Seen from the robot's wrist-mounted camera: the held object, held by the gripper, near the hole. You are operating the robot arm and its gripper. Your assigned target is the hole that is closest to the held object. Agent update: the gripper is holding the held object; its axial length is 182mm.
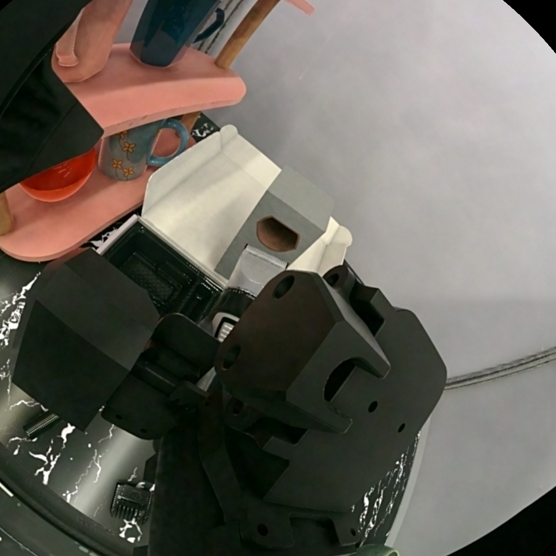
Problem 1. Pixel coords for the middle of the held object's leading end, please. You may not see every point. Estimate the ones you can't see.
[268, 252]

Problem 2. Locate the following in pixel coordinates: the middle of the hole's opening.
[276, 235]

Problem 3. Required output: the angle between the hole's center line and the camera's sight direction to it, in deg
41

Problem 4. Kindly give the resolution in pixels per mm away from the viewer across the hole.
0.8

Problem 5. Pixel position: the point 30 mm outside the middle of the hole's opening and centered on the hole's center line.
[266, 254]

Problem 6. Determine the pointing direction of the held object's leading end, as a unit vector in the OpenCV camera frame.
[0.36, -0.77, 0.53]

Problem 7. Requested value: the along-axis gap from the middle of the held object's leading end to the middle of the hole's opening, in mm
32

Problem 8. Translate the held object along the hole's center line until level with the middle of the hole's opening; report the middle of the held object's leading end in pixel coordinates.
[278, 232]

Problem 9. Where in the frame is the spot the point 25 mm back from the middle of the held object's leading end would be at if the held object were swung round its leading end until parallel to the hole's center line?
[258, 271]

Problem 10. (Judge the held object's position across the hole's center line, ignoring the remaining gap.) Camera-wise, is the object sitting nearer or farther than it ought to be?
nearer

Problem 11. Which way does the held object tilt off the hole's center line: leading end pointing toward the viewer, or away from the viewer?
Toward

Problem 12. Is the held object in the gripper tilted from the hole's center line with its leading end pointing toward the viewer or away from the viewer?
Toward
